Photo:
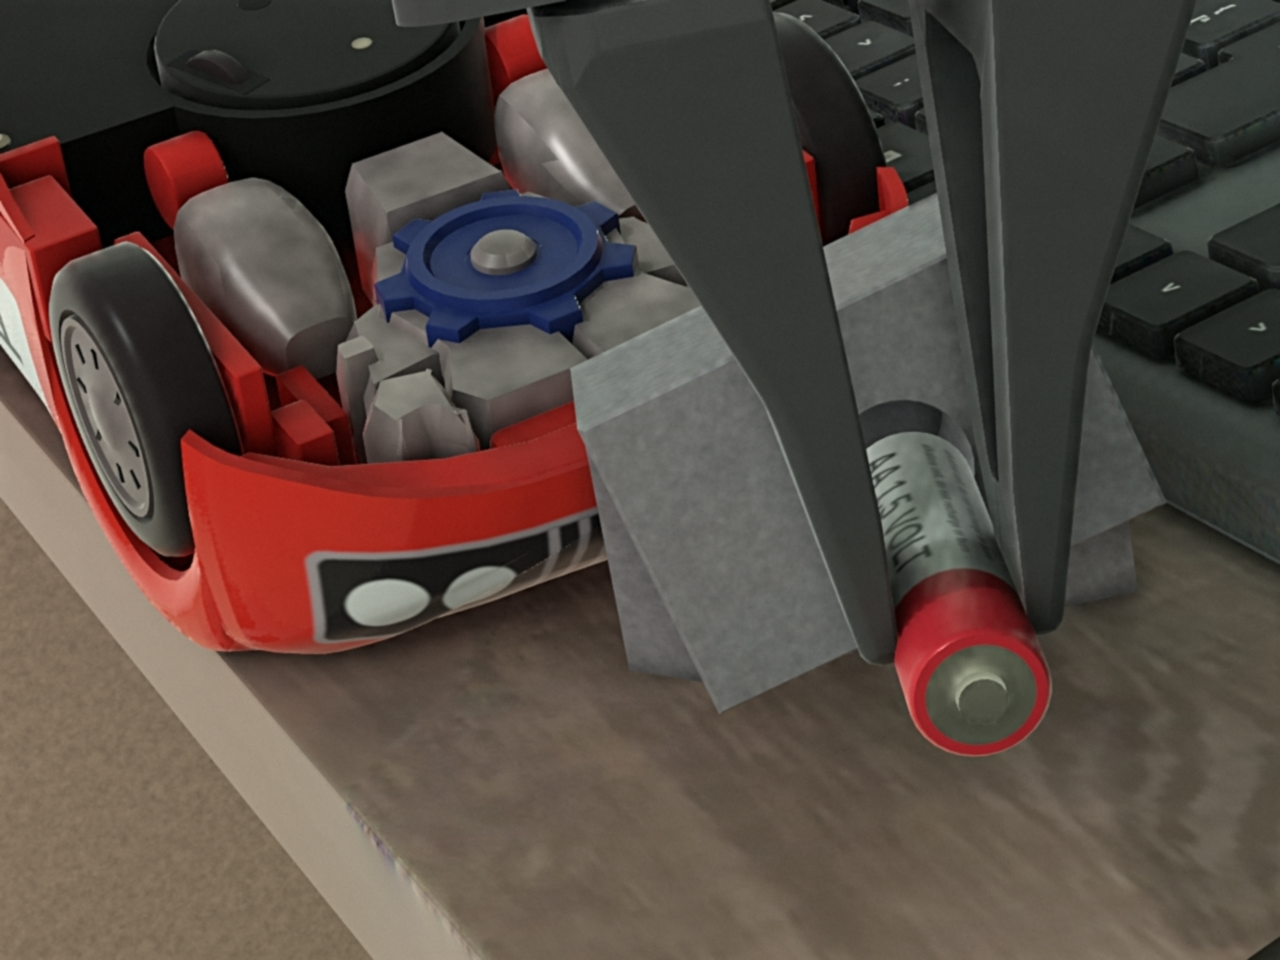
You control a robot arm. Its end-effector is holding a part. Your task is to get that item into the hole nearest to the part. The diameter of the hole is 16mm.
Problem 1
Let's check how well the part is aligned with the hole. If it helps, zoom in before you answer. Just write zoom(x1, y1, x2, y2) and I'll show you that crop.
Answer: zoom(730, 260, 1210, 740)
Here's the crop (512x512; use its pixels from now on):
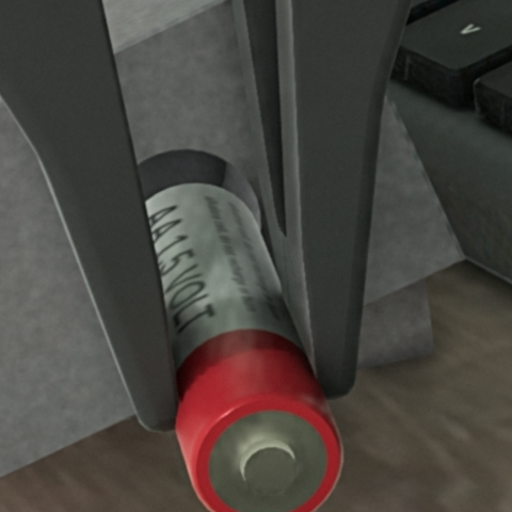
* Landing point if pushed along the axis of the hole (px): (180, 223)
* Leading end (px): (190, 244)
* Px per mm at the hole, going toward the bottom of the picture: 9.5
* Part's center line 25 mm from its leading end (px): (227, 351)
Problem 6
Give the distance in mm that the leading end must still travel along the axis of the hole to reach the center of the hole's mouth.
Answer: Can't tell exactly from nearly end-on: about 0 to 31 mm. A side view would help.
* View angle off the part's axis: 25.4 degrees
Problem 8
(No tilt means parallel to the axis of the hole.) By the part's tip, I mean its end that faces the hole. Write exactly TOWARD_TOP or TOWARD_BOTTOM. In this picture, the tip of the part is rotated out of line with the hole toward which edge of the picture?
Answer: TOWARD_TOP
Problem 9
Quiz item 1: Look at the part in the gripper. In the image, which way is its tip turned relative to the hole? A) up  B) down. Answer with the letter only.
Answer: A
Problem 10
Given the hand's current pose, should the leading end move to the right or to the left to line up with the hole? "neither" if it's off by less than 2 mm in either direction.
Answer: neither
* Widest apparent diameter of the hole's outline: 157 px
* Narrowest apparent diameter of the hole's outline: 150 px
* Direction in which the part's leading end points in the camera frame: [-0.08, -0.40, 0.91]
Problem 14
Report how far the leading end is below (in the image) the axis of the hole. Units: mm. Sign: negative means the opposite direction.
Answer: 0
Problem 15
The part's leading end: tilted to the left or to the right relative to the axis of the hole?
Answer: Left
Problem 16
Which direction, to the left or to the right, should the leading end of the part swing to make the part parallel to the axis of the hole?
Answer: Right
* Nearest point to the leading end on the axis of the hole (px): (192, 246)
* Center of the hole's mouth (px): (183, 225)
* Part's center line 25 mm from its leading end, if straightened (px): (219, 305)
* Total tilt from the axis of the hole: 10.8 degrees
